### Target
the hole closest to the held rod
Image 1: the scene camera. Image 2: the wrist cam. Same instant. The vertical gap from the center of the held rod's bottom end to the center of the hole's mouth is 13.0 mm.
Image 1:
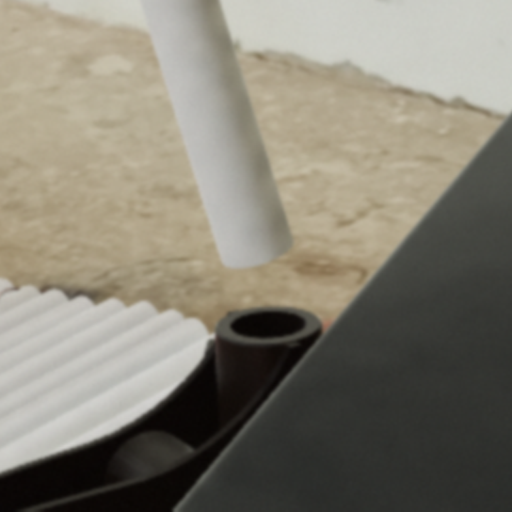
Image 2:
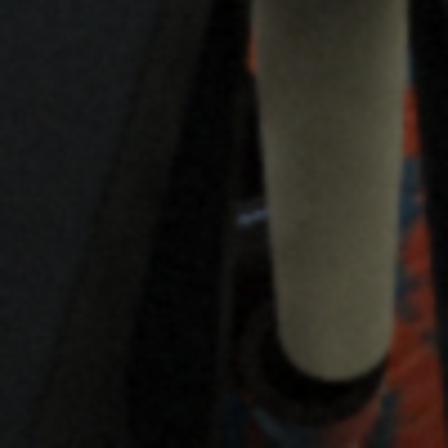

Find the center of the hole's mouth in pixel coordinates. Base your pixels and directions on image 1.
(268, 325)
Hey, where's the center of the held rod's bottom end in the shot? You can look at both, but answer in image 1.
(257, 251)
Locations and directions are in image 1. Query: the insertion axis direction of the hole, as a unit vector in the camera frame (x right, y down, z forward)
[0.08, 0.95, 0.29]
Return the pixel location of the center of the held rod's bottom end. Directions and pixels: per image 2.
(335, 332)
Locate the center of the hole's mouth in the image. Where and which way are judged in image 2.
(311, 356)
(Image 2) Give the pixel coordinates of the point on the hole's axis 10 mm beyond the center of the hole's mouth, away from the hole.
(310, 341)
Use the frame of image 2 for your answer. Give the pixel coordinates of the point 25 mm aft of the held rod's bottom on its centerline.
(334, 240)
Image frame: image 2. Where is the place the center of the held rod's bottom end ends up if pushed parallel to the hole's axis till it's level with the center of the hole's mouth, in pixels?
(336, 351)
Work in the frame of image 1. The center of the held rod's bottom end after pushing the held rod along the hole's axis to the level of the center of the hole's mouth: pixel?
(262, 319)
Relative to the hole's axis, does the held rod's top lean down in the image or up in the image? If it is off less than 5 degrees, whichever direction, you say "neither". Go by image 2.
Up
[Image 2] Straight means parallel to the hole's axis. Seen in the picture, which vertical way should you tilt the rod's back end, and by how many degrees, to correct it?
Down, 12.7°
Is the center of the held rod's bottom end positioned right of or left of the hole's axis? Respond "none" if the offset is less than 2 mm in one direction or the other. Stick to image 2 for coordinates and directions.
Right
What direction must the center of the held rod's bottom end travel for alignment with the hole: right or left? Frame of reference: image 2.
Left
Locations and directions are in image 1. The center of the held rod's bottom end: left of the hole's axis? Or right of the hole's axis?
Left
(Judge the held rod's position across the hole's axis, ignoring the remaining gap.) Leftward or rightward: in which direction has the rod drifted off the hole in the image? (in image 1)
Leftward
